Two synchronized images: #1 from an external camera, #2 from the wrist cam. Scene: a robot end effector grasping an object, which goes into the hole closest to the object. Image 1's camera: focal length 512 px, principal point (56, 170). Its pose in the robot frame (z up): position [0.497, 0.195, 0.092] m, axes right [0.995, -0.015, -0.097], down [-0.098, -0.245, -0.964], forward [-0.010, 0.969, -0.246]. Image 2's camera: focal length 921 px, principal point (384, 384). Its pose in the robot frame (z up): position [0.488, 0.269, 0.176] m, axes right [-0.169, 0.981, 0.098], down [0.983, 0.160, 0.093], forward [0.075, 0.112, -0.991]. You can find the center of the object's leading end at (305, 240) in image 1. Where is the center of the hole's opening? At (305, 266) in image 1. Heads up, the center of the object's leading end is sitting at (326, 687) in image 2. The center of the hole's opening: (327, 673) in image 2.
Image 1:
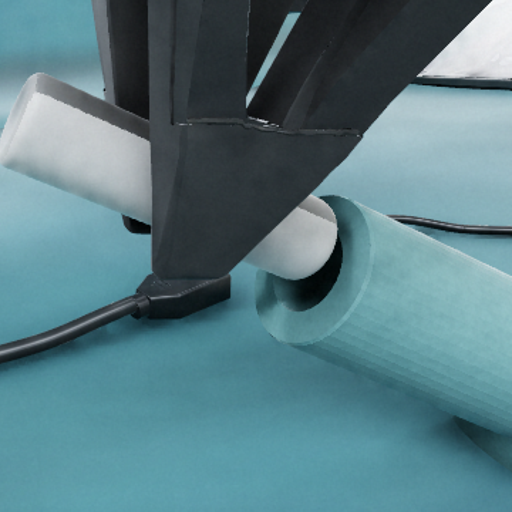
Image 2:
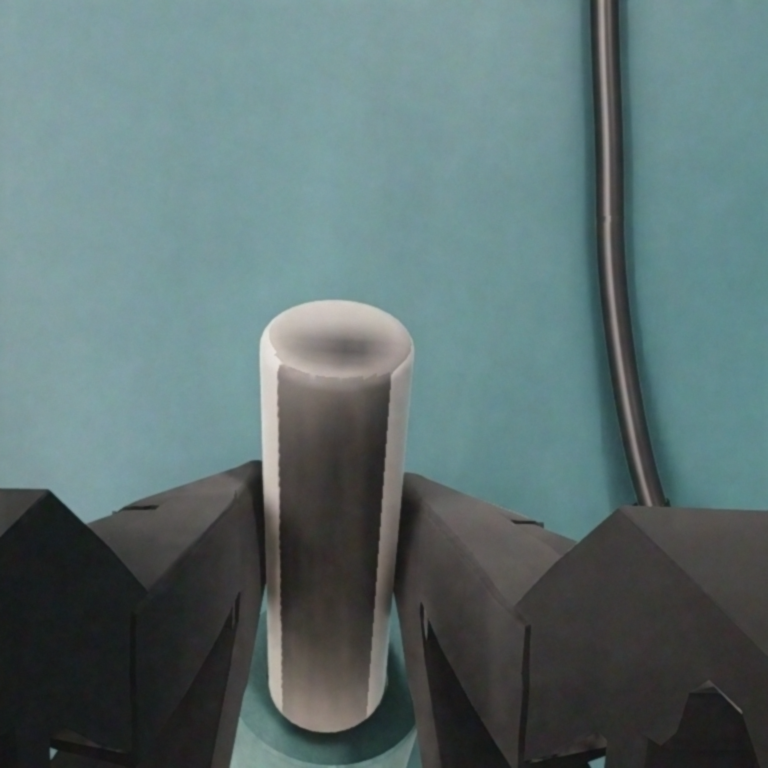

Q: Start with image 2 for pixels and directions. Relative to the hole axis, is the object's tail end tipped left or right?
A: left

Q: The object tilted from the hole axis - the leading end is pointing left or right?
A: right

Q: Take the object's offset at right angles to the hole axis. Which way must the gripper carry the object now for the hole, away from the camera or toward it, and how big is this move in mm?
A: Away from the camera, 4.5 mm.

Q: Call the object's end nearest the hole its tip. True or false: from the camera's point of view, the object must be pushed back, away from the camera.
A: True
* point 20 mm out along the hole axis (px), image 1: (214, 225)
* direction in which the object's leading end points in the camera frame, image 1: [0.90, 0.37, 0.24]
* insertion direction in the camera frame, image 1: [0.90, 0.40, 0.15]
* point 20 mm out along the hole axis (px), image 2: (347, 580)
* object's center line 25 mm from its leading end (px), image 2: (332, 562)
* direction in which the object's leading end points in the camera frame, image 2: [-0.06, 0.82, 0.58]
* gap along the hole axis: 2.9 mm
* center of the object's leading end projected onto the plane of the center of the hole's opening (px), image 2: (324, 700)
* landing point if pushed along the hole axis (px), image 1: (318, 246)

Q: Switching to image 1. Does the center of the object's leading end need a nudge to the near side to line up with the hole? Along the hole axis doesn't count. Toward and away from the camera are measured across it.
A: no
